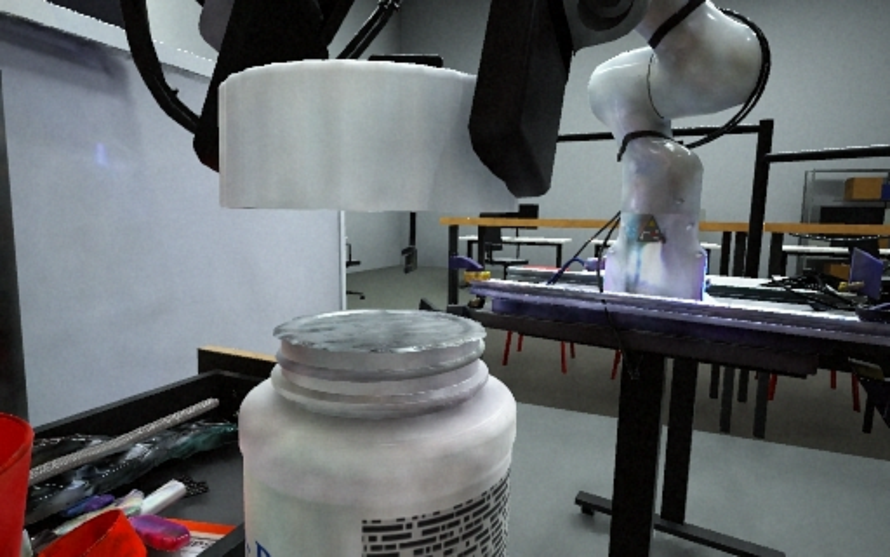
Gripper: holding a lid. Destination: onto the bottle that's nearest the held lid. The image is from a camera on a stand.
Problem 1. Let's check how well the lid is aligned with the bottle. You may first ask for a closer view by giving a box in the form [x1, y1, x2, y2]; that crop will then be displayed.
[110, 0, 610, 500]
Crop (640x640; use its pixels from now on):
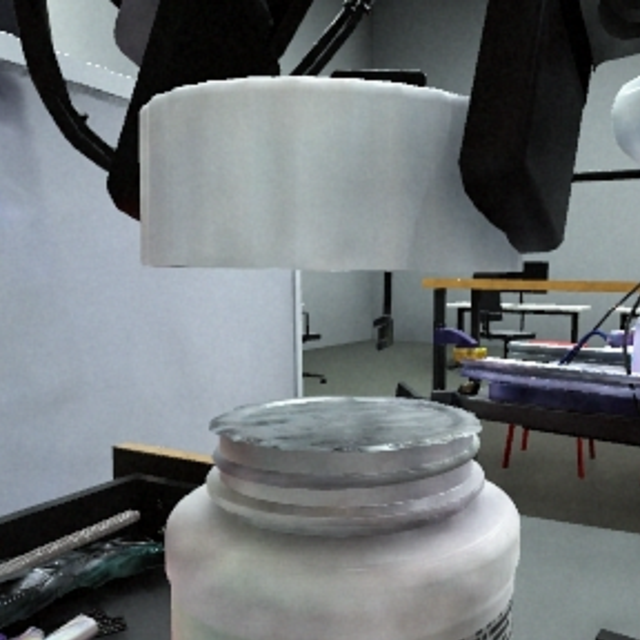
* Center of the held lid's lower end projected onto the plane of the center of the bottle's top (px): (339, 421)
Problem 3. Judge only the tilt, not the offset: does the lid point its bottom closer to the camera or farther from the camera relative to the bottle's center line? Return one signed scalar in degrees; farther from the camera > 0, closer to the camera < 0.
1
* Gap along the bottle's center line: 22 mm
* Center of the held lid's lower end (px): (339, 268)
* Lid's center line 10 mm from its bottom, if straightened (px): (339, 195)
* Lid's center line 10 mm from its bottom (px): (339, 195)
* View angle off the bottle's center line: 78°
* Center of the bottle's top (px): (349, 414)
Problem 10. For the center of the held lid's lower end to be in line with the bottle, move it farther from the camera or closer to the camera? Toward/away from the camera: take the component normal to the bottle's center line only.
Farther
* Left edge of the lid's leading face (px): (148, 265)
